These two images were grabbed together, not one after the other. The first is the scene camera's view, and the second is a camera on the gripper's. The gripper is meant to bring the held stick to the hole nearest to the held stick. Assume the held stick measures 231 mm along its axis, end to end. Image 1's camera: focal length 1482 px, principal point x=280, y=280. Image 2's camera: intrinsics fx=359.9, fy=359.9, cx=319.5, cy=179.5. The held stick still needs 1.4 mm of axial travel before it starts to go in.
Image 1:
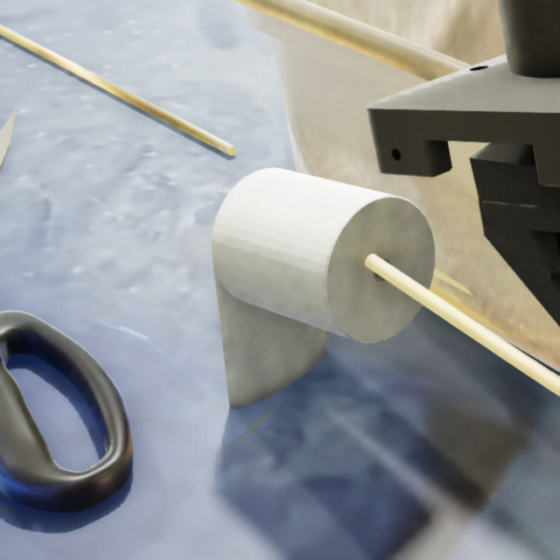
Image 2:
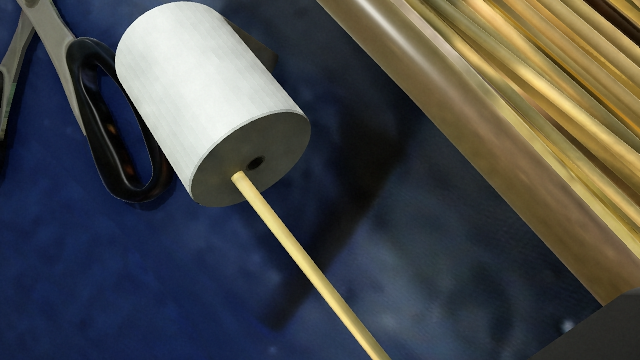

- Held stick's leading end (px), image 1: x=370, y=260
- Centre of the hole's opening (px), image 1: x=382, y=270
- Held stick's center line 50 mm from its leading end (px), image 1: x=510, y=351
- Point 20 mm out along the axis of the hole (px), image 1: x=436, y=286
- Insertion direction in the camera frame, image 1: [-0.63, -0.21, 0.75]
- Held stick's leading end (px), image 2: x=236, y=174
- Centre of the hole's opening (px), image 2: x=255, y=163
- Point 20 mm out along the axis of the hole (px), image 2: x=294, y=216
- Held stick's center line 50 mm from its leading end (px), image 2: x=351, y=317
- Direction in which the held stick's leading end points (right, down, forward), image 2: [-0.64, -0.77, 0.07]
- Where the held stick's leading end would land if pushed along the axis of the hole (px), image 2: x=233, y=171
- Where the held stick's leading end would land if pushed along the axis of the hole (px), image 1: x=366, y=259

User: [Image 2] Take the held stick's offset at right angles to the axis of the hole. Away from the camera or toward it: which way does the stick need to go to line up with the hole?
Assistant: away

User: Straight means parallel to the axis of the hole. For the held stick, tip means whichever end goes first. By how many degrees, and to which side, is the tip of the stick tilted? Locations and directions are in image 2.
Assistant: 3.7° to the left

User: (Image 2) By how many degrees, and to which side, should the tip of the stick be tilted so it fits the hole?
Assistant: 3.7° to the right

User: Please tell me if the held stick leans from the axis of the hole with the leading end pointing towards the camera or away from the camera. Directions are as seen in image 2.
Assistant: Towards

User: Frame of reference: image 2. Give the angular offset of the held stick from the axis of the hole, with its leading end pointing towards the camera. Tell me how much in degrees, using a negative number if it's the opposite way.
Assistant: 15.2
